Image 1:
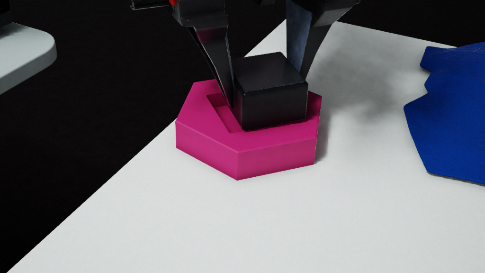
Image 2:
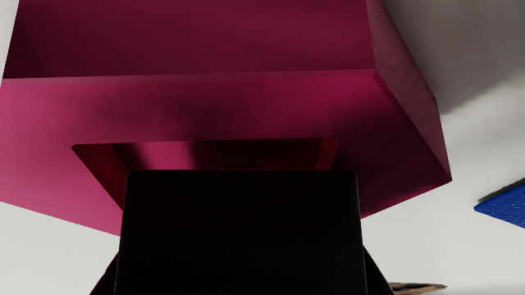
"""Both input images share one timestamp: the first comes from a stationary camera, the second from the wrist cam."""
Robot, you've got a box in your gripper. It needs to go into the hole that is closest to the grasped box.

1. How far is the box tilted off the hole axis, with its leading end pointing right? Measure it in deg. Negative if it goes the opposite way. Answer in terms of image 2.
1
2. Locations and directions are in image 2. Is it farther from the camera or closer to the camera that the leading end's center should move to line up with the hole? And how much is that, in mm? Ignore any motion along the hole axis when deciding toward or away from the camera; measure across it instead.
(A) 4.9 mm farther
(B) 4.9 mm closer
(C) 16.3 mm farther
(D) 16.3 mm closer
B
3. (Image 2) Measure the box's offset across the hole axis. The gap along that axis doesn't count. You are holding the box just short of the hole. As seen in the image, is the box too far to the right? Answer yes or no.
Yes
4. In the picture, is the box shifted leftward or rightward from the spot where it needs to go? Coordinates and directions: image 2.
It's shifted rightward.
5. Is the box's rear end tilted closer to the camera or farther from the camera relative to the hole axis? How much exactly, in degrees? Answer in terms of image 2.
1° farther
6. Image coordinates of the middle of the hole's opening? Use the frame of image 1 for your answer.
[251, 107]
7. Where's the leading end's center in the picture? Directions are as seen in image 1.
[262, 107]
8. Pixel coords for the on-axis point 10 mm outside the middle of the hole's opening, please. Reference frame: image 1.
[251, 95]
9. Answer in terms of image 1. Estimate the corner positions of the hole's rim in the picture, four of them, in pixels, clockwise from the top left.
[205, 95], [270, 84], [299, 120], [229, 133]
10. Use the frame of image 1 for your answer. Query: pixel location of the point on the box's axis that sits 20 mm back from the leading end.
[263, 83]
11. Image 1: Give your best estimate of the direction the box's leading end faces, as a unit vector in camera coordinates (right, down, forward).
[-0.01, 0.82, 0.58]
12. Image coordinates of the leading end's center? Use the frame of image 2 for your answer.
[244, 203]
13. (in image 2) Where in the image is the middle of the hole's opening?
[216, 189]
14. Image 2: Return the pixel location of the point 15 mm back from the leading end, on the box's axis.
[243, 263]
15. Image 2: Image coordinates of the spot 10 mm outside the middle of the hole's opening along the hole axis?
[216, 229]
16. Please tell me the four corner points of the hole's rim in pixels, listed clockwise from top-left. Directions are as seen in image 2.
[68, 144], [341, 136], [315, 219], [134, 225]
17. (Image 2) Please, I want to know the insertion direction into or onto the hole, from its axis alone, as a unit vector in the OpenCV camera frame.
[-0.03, -0.91, 0.42]
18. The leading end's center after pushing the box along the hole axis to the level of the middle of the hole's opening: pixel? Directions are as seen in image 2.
[244, 196]
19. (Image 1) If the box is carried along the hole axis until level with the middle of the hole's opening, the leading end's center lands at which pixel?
[262, 109]
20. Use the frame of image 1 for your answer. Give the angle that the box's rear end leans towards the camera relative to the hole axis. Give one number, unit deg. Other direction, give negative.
1
